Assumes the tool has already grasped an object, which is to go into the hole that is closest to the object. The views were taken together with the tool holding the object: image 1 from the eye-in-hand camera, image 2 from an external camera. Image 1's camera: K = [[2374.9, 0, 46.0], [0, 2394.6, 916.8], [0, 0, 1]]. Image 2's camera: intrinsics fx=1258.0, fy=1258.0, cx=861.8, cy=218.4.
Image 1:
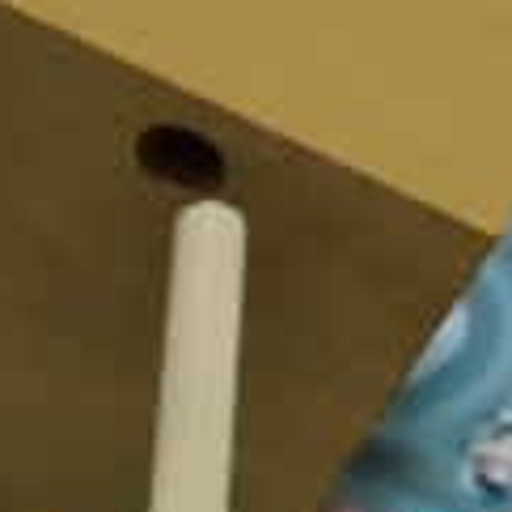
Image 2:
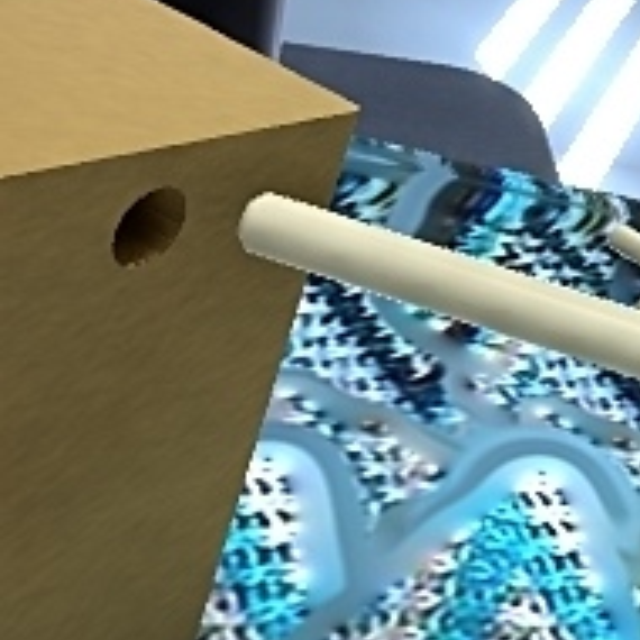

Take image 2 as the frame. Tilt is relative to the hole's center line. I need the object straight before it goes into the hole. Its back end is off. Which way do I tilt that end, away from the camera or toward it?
Toward the camera.

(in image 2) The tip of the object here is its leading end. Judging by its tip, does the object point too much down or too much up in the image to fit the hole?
down

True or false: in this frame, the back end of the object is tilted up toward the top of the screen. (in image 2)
True

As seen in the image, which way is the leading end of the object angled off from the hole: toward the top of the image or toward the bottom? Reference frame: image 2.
bottom

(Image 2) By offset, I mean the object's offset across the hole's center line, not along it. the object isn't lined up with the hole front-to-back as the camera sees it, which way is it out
back, away from the camera

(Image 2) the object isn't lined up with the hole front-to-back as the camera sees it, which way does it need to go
forward, toward the camera

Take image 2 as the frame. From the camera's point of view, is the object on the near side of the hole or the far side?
The far side.

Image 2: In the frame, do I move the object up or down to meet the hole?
down

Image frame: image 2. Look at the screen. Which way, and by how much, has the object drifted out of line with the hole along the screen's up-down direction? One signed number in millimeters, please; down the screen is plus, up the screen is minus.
-5 mm

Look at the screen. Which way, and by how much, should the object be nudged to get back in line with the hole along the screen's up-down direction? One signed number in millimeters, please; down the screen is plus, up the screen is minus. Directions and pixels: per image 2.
+5 mm
